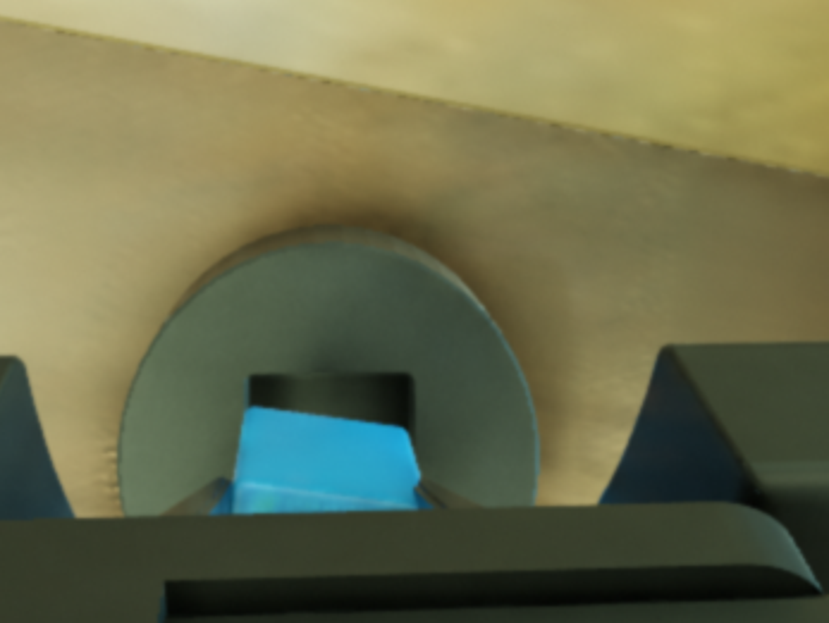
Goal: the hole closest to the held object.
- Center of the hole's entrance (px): (329, 458)
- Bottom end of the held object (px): (315, 495)
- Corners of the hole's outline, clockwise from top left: (244, 374), (414, 372), (415, 542), (242, 544)
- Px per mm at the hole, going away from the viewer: 5.1
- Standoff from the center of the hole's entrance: 17.6 mm
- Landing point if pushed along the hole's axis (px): (315, 450)

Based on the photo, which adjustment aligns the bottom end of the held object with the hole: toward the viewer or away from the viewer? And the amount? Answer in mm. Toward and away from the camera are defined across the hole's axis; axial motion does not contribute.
1.5 mm away

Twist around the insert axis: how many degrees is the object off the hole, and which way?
9°, clockwise

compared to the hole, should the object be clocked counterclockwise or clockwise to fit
counterclockwise

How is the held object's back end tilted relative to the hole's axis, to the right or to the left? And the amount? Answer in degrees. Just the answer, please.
1° right

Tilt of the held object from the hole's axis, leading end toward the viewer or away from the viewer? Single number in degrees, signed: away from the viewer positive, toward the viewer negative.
0
